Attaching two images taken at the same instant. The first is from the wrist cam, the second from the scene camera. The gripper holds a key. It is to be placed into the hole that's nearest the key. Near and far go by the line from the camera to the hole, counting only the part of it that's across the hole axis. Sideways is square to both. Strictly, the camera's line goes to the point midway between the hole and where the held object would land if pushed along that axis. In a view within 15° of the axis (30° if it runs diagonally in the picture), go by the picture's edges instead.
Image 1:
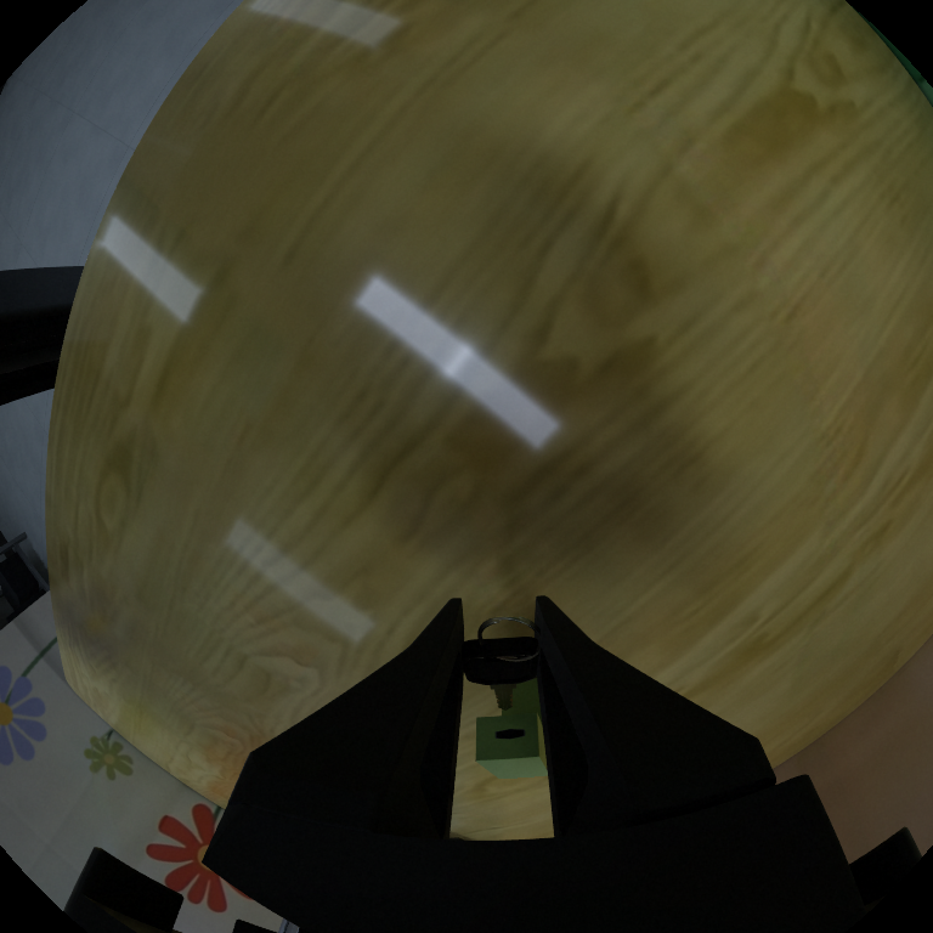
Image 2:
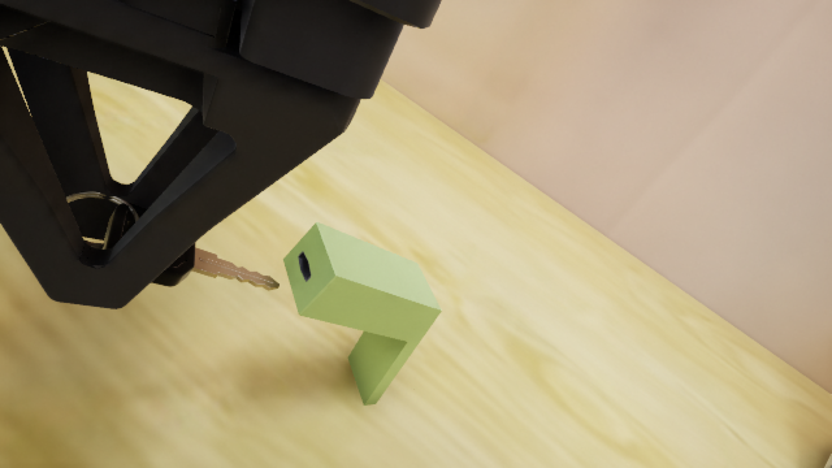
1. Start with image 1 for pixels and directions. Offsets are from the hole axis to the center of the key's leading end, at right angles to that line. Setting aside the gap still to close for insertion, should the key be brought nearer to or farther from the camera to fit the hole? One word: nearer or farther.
nearer
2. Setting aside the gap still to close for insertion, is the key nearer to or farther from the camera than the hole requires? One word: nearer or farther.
farther
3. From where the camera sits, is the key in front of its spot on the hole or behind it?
behind
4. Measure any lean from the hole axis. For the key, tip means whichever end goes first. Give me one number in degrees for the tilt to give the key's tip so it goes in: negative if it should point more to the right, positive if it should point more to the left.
-9°
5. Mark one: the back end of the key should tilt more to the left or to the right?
left
